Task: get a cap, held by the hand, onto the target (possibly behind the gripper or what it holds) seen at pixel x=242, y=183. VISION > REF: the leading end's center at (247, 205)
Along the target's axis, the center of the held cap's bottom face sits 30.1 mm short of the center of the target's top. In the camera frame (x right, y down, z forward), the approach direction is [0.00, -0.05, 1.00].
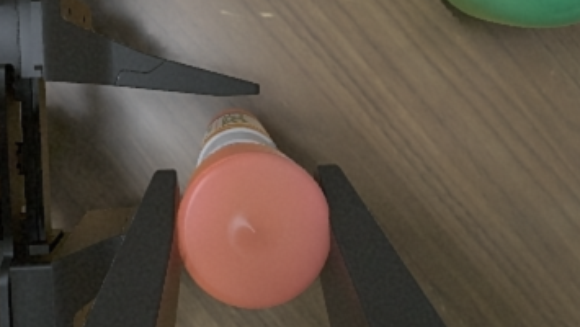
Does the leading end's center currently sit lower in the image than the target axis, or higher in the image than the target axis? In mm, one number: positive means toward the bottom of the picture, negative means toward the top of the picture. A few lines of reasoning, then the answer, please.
Leading end at (247, 205), target at (242, 183)
Gap along the axis ≈ 30.1 mm
Pushed straight on, it lands at (242, 177)
Its miss has a component of 6.2 px toward the top of the picture
Scale that way ≈ 3.64 px/mm
Offset = 6.2 / 3.64 = 1.7 mm
=> -1.7
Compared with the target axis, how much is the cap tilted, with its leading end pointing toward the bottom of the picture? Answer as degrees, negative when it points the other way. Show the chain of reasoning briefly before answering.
Leading end at (247, 205)
20 mm back along its center line: (252, 225)
If it were straight, that would be at (252, 234)
The difference has a component of 9.2 px toward the top of the picture
At about 5.51 px/mm, that's 9.2 / 5.51 = 1.7 mm
Its rear end leans asin(1.7 / 20) = 5° that way, so its leading end points toward the bottom of the picture
=> 5
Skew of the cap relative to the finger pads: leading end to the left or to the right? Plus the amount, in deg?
Right, 1 deg
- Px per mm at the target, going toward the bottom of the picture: 3.6
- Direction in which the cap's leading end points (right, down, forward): [0.00, 0.03, 1.00]
